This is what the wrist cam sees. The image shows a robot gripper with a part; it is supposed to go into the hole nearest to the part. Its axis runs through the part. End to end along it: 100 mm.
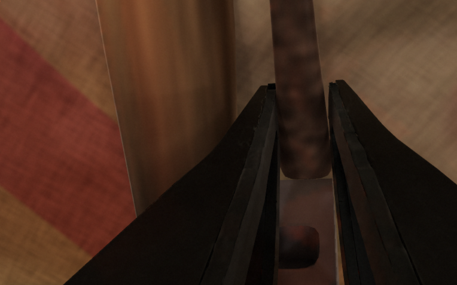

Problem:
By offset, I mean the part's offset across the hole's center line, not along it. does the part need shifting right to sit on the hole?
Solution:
no

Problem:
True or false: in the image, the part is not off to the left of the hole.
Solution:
True

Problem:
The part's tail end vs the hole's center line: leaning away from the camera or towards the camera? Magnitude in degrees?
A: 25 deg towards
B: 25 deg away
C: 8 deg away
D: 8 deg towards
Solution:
D

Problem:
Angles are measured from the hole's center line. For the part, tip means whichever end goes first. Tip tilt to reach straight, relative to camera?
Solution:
8° toward the camera.

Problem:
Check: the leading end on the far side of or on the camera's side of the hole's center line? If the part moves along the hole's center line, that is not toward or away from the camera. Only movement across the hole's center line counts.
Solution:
camera's side

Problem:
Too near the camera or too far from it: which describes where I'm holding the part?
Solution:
Too near the camera.

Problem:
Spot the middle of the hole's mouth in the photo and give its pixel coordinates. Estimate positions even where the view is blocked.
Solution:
[292, 245]

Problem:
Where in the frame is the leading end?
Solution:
[306, 162]

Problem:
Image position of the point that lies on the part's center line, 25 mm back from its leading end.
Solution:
[300, 95]

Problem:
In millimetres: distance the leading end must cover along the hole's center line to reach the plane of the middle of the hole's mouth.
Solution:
33.9 mm

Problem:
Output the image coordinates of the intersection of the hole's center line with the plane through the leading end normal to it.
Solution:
[282, 161]

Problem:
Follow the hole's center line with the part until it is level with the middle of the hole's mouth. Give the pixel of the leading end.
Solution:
[315, 247]

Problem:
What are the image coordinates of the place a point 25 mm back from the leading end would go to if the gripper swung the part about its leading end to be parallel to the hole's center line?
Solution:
[300, 90]
